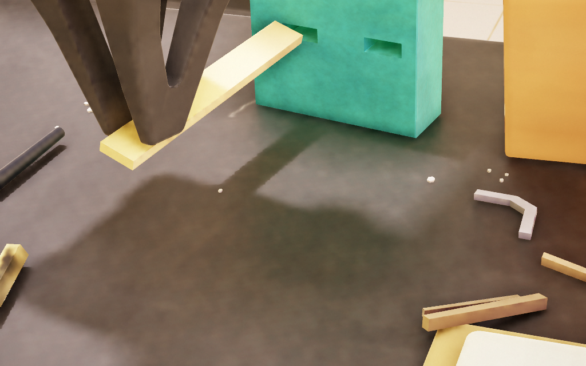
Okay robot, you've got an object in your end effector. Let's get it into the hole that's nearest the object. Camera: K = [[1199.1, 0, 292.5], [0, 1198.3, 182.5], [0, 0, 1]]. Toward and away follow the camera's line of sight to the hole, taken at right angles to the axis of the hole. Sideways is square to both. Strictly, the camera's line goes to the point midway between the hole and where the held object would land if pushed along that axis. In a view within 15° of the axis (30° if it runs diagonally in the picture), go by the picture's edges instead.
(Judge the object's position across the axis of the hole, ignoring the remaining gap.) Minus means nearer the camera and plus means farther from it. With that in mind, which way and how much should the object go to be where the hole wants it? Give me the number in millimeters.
-1.4 mm
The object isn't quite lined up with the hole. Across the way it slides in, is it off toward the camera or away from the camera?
away
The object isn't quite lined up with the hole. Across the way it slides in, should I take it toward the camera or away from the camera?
toward
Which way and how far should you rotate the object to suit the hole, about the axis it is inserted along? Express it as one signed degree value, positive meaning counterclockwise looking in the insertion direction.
+16°
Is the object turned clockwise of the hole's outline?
Yes.
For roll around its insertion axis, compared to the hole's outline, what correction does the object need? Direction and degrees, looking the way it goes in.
Counterclockwise 16°
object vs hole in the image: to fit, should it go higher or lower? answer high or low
low
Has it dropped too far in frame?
No
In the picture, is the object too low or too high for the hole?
It's too high in the picture.
